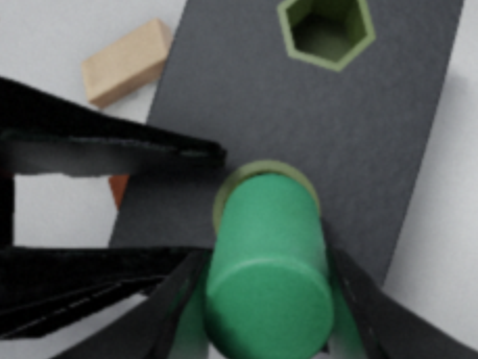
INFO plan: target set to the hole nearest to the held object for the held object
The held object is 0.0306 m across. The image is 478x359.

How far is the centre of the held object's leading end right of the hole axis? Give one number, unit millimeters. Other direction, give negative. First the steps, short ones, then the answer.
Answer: Leading end at (270, 218), hole at (266, 214)
Gap along the axis ≈ 18.8 mm
Pushed straight in, it lands at (270, 215)
Its miss has a component of 4.3 px right
Scale that way ≈ 2.87 px/mm
Offset = 4.3 / 2.87 = 1.5 mm
Answer: +1.5
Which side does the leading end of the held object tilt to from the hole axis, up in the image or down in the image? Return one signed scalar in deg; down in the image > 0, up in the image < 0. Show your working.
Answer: Leading end at (270, 218)
50 mm back along its center line: (269, 293)
If it were straight, that would be at (269, 230)
The difference has a component of 64.3 px down in the image
At about 4.23 px/mm, that's 64.3 / 4.23 = 15.2 mm
Its tail end leans asin(15.2 / 50) = 18° that way, so its leading end points up in the image
Answer: -18
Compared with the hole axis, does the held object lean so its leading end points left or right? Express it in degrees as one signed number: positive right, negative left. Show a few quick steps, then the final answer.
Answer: Leading end at (270, 218)
50 mm back along its center line: (269, 293)
If it were straight, that would be at (269, 230)
The difference has a component of 0.4 px left
At about 4.28 px/mm, that's 0.4 / 4.28 = 0.1 mm
Its tail end leans asin(0.1 / 50) = 0° that way
Answer: 0
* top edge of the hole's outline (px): (266, 169)
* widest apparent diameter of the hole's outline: 90 px
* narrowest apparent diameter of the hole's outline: 88 px
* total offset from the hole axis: 1.5 mm
